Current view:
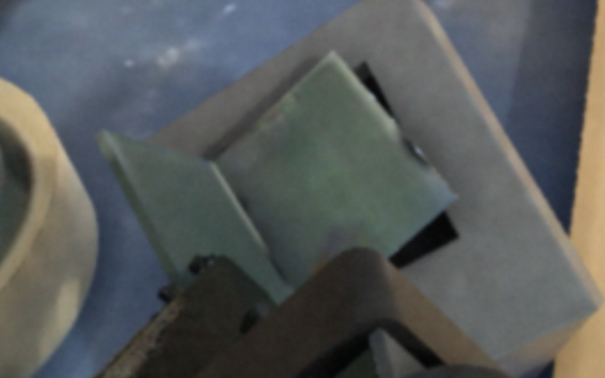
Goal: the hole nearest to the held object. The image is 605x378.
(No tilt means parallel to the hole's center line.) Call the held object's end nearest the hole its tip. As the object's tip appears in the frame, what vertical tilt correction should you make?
Tip tilted up
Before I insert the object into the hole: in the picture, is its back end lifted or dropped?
Lifted
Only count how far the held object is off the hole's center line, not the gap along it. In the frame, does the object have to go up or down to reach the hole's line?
It has to go down in the frame.
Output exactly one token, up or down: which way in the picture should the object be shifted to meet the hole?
down
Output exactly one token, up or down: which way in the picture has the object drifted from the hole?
up
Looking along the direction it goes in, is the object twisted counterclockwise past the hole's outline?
Yes.
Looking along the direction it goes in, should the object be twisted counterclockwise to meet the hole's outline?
No.
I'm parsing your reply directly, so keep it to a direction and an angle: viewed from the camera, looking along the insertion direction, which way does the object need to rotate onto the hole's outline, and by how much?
clockwise 12°
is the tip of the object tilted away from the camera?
no
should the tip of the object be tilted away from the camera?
yes
